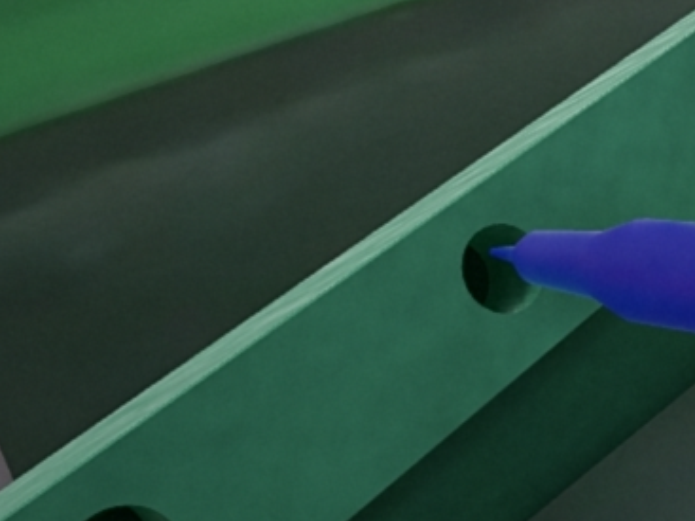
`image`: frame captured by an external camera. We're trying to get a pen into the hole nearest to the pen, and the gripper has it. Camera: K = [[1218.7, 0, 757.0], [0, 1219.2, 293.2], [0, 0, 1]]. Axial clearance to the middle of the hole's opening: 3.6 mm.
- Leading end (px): (492, 251)
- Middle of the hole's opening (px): (503, 268)
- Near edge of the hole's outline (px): (462, 278)
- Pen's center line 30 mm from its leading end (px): (661, 272)
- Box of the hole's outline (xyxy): [461, 223, 544, 314]
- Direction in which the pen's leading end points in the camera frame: [-0.71, -0.09, 0.70]
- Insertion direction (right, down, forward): [-0.62, 0.09, 0.78]
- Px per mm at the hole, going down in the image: 8.4
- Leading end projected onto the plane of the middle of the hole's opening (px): (479, 255)
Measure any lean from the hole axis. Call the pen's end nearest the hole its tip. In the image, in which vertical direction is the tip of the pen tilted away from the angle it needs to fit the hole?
Up
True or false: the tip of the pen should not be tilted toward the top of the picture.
True
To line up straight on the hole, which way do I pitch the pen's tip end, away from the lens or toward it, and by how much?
Away from the lens, 4°
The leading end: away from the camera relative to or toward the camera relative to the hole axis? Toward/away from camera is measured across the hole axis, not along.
Toward
